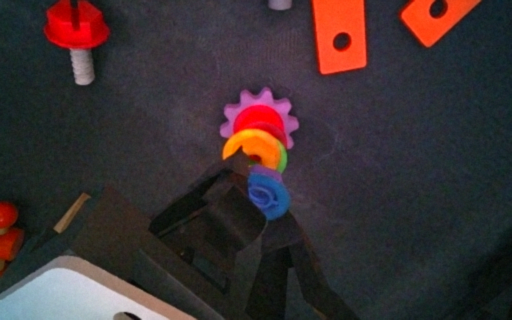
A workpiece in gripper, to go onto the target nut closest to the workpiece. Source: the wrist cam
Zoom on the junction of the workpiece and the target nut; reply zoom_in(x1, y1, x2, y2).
zoom_in(210, 90, 330, 210)
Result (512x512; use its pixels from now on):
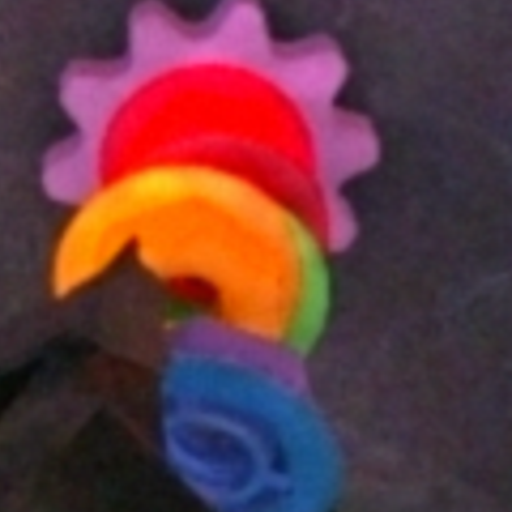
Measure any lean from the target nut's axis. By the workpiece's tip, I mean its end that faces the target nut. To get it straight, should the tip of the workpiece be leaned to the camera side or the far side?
Lean it 10° to the far side.
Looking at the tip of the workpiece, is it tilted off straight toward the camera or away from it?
Toward
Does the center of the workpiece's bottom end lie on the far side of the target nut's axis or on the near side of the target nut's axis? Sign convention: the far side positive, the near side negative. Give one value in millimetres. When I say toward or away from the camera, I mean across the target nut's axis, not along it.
+6
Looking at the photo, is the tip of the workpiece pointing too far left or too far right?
It's pointing too far right.
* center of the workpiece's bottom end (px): [219, 395]
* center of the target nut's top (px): [183, 320]
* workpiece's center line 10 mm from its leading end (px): [205, 449]
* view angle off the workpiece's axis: 43°
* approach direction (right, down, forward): [-0.07, -0.46, 0.88]
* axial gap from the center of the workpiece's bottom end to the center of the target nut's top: 9 mm
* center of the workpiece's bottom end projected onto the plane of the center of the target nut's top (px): [213, 358]
